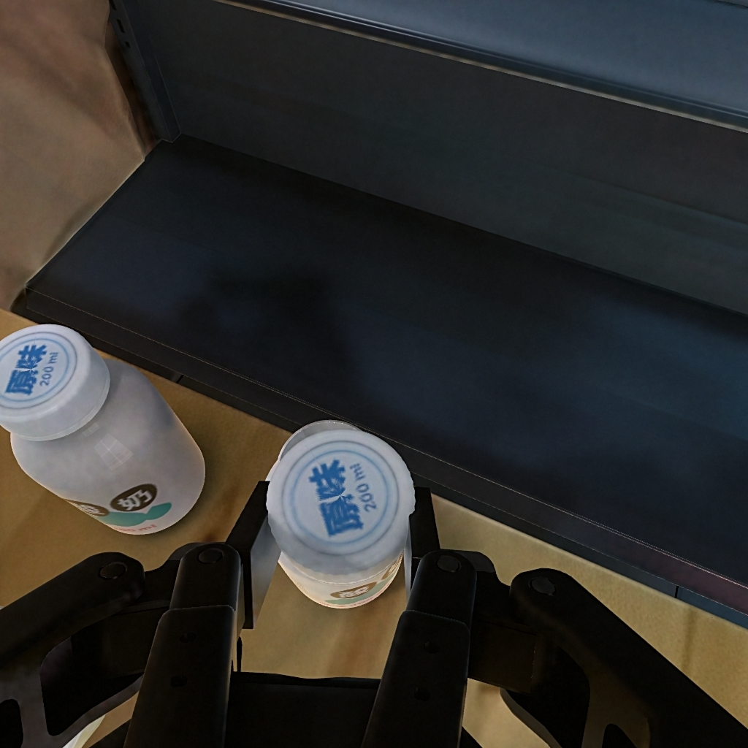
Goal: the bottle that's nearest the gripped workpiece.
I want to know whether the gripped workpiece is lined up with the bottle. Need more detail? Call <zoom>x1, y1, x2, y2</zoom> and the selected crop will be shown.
<zoom>190, 320, 610, 740</zoom>
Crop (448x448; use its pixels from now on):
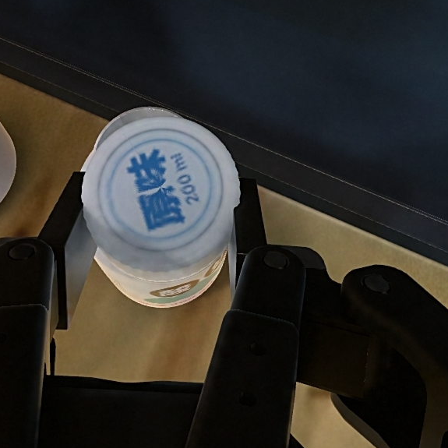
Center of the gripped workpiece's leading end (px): x=164, y=205
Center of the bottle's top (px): x=147, y=157
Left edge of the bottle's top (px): x=91, y=168
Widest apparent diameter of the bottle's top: 112 px
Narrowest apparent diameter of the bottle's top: 105 px
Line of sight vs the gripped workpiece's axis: 15 degrees
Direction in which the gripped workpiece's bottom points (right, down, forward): [0.01, 0.49, 0.87]
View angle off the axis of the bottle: 20 degrees

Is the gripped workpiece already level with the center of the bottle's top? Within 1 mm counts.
No
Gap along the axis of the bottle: 10.2 mm
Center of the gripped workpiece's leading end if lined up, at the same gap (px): x=144, y=144
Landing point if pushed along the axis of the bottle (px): x=165, y=215

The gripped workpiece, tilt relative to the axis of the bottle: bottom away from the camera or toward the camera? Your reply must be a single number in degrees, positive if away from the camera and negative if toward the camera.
0

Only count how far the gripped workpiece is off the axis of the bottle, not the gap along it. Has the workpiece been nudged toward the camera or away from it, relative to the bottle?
Toward it

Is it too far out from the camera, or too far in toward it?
Too far in toward the camera, 18.2 mm.
